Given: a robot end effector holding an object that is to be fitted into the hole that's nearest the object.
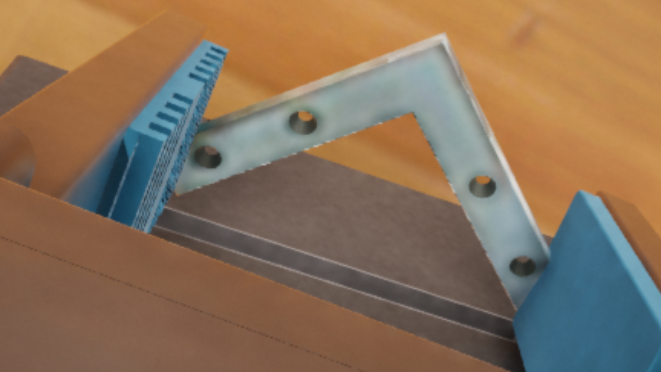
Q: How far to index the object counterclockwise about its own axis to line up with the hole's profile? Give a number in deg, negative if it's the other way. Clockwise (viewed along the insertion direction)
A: 1.5
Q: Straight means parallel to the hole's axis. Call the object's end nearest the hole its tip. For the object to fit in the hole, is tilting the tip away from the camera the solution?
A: No
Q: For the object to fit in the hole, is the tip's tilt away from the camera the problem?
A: Yes
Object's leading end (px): [351, 251]
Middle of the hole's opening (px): [343, 275]
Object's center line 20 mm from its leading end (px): [401, 136]
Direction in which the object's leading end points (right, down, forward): [-0.35, 0.74, 0.57]
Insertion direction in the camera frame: [-0.36, 0.79, 0.50]
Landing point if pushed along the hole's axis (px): [341, 275]
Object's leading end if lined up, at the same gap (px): [353, 251]
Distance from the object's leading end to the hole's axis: 0.3 mm
